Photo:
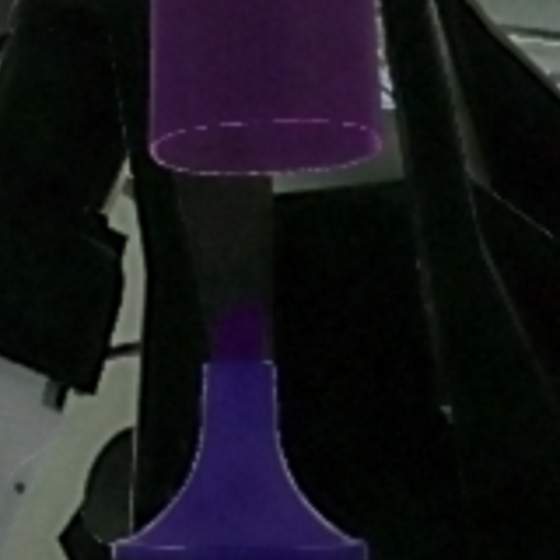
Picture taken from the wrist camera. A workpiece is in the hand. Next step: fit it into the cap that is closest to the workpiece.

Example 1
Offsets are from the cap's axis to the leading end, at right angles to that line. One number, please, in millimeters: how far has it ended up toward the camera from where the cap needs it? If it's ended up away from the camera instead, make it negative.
+7 mm

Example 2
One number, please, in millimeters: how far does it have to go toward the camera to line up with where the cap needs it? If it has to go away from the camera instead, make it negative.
-7 mm

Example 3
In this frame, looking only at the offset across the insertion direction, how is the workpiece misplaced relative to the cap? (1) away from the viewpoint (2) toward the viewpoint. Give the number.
2

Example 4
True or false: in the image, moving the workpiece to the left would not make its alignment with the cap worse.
False

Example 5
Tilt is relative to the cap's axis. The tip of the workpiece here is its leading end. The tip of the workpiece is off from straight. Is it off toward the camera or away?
toward
